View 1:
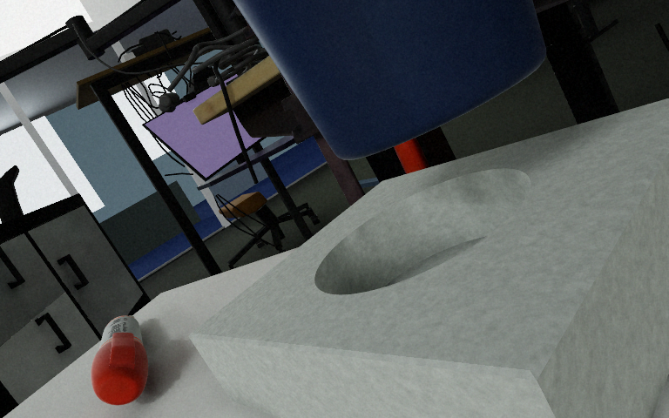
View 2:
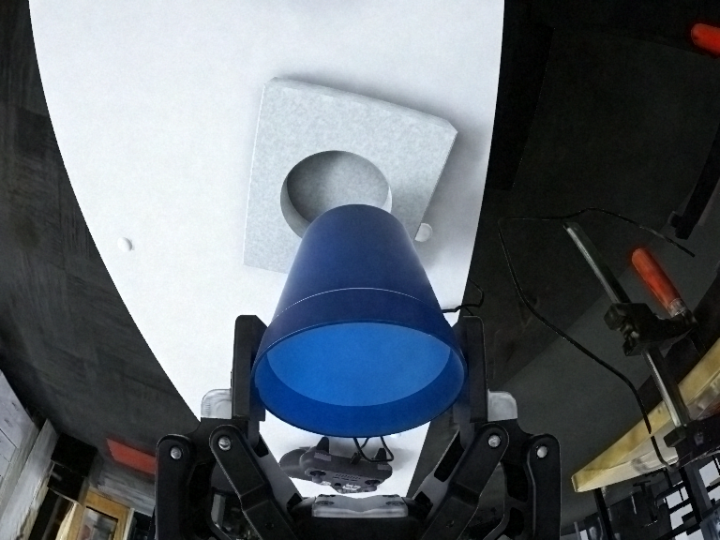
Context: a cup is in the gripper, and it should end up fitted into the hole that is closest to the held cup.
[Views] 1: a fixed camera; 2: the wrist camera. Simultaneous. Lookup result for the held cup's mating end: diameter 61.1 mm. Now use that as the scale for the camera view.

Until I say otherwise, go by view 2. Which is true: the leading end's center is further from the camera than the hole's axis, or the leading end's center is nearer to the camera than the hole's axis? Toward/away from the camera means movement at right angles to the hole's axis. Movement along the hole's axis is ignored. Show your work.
View 2: leading end at (356, 250), hole at (335, 203)
View 1: leading end at (437, 111), hole at (415, 225)
Let g be the gap along the axis, d the offset away from view 2's camera, and s the offset to the right in view 2
s ≈ 12.4 mm
In view 2 it looks 23.0 mm out along the axis: 0.46 g + 0.88 d - 0.06 s = 23.0
In view 1 it looks 23.6 mm out along the axis: 0.95 g - 0.17 d + 0.25 s = 23.6
Solving: g = 24.1 mm, d = 14.4 mm
=> Further
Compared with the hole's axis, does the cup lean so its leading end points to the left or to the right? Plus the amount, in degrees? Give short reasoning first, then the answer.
Leading end at (356, 250)
50 mm back along its center line: (357, 321)
If it were straight, that would be at (355, 320)
The difference has a component of 2.1 px to the right
At about 2.44 px/mm, that's 2.1 / 2.44 = 0.9 mm
Its rear end leans asin(0.9 / 50) = 1° that way, so its leading end points to the left
=> Left, 1 degree
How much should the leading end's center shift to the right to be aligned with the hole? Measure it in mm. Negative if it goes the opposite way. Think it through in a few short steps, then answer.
Leading end at (356, 250), hole at (335, 203)
Gap along the axis ≈ 24.1 mm
Pushed straight in, it lands at (356, 226)
Its miss has a component of 22.0 px to the right
Scale that way ≈ 1.78 px/mm
Offset = 22.0 / 1.78 = 12.4 mm
=> -12.4
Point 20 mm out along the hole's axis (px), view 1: (381, 160)
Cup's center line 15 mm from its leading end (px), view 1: (412, 57)
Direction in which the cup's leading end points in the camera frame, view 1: [0.46, 0.86, 0.20]
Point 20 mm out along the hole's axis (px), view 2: (333, 221)
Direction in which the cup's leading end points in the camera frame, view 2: [-0.02, -0.63, 0.78]
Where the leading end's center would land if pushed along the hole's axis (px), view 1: (477, 191)
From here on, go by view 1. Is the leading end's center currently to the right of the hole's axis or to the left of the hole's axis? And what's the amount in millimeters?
Right, 18.5 mm
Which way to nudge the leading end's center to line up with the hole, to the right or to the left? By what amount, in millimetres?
Left, 18.5 mm
